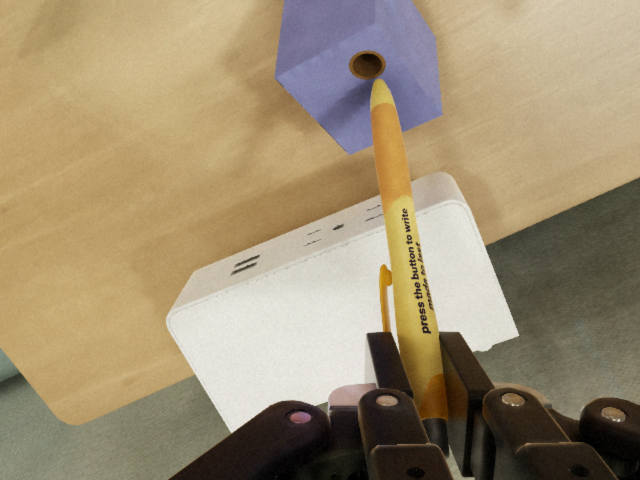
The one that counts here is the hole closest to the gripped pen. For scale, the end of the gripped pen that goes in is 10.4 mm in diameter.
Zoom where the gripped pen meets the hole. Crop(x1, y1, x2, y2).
crop(290, 10, 420, 140)
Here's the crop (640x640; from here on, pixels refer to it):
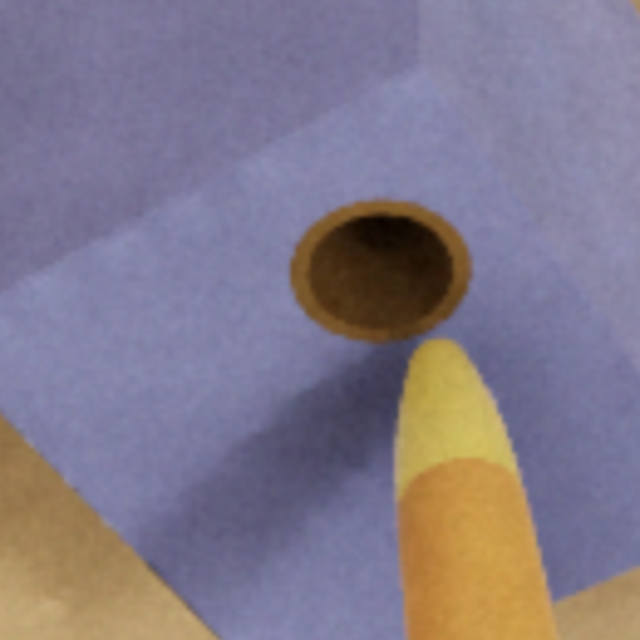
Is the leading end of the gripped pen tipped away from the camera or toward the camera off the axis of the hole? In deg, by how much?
Away, 1 degree
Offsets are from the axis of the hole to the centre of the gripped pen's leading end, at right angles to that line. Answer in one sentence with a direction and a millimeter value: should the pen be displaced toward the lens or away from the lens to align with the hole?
It should be displaced 5.7 mm toward the lens.
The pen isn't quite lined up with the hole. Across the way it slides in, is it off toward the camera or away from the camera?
away
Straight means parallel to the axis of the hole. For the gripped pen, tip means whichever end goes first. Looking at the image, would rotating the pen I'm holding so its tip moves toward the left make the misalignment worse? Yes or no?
Yes
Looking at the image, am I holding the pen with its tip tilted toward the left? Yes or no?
Yes
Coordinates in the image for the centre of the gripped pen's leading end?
(437, 356)
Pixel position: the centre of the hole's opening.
(380, 272)
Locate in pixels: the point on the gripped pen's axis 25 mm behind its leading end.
(473, 590)
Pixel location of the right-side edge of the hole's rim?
(453, 270)
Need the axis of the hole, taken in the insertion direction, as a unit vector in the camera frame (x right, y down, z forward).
[0.05, -0.83, 0.55]
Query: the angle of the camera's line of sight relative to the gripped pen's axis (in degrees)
41 degrees
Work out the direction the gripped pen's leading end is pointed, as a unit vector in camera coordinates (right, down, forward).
[-0.05, -0.82, 0.57]
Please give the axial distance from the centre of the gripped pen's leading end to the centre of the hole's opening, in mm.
3.1 mm
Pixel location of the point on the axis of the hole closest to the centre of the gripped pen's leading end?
(380, 300)
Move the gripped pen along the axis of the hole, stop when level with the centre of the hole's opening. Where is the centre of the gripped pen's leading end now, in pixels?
(437, 329)
